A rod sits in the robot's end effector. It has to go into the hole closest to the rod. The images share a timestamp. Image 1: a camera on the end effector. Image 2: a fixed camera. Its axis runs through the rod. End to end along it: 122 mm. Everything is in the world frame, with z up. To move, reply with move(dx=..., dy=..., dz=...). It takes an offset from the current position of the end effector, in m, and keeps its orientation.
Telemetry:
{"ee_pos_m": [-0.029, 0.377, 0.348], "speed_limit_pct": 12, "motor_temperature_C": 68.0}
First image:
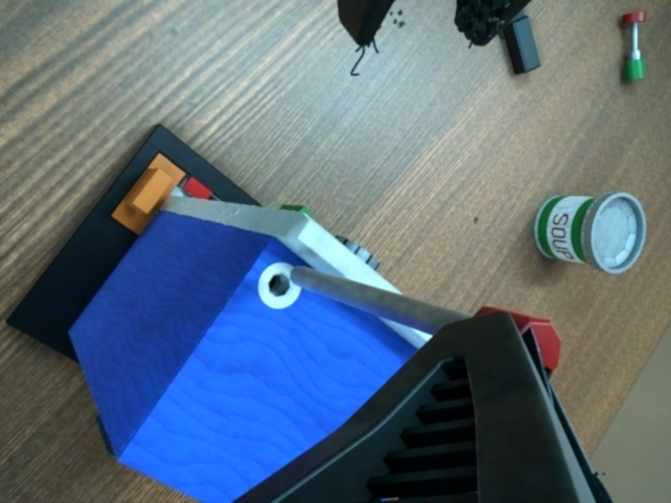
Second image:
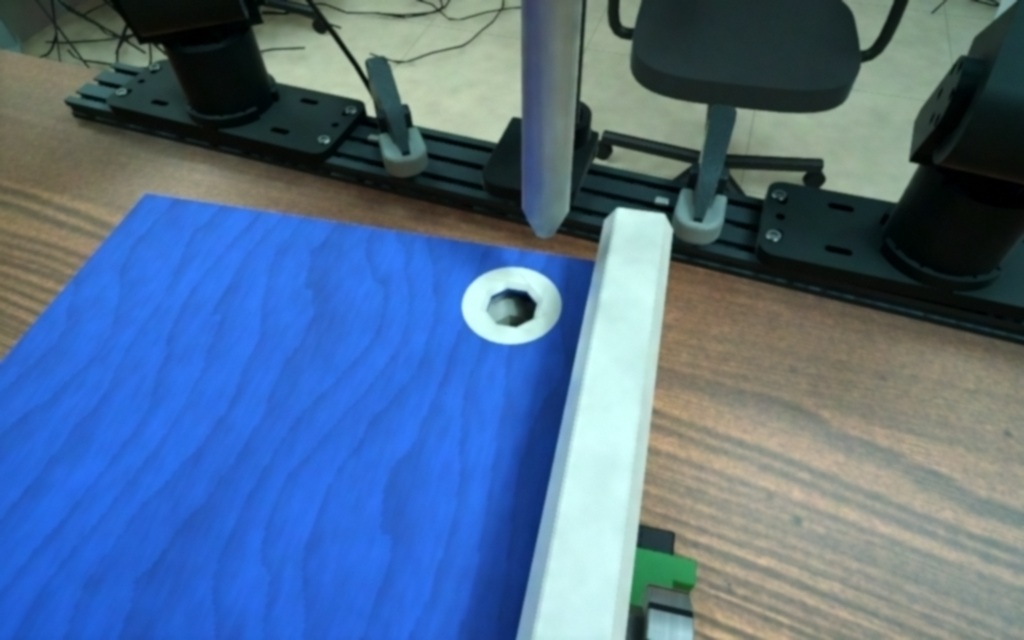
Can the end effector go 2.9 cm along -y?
move(dx=0.000, dy=-0.029, dz=0.000)
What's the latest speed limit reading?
12%
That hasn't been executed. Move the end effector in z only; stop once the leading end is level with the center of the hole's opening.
move(dx=0.000, dy=0.000, dz=-0.014)
